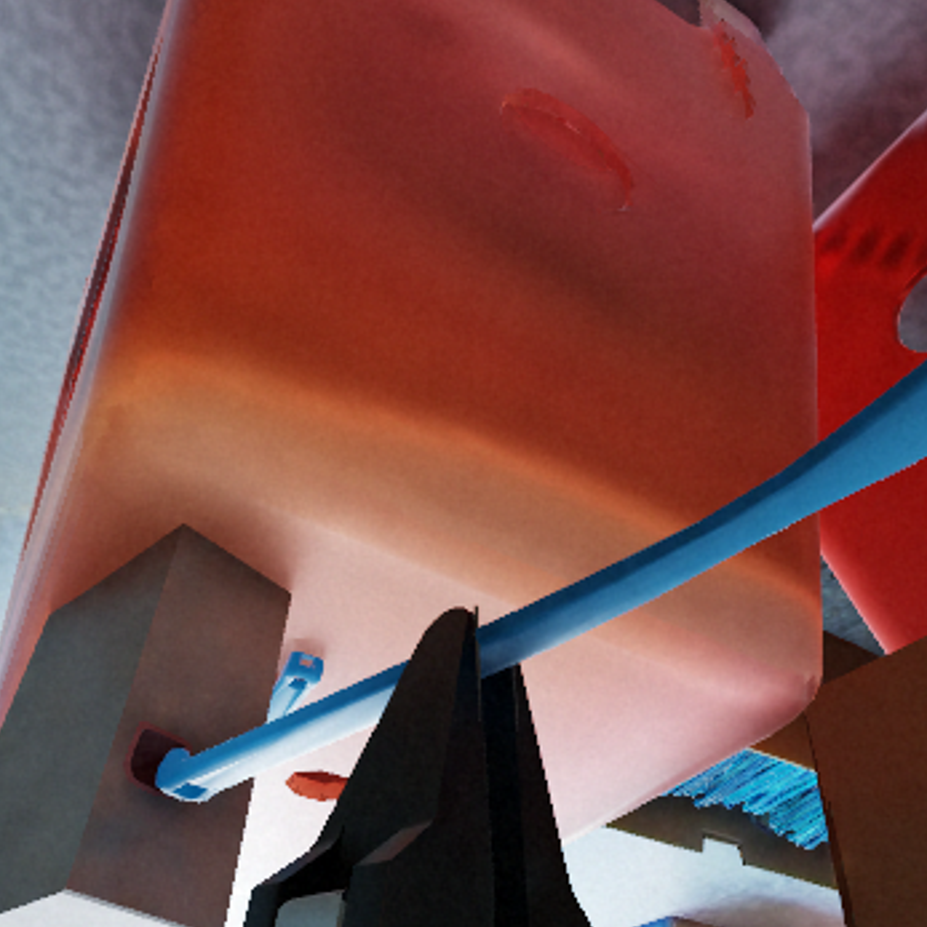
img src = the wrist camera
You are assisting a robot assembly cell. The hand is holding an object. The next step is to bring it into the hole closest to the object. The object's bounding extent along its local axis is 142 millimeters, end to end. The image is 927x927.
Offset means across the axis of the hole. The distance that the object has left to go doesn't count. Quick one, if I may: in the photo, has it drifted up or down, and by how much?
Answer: Down, 4.2 mm

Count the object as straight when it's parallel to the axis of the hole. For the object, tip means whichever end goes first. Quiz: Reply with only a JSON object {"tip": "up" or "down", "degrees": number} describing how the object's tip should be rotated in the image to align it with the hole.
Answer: {"tip": "up", "degrees": 3}

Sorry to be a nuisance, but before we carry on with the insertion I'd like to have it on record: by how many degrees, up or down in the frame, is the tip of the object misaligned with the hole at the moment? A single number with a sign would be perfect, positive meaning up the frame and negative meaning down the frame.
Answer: -3°

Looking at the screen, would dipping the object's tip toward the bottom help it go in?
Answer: No

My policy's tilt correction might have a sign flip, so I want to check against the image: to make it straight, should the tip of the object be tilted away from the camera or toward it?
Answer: The tip should be tilted toward the camera.
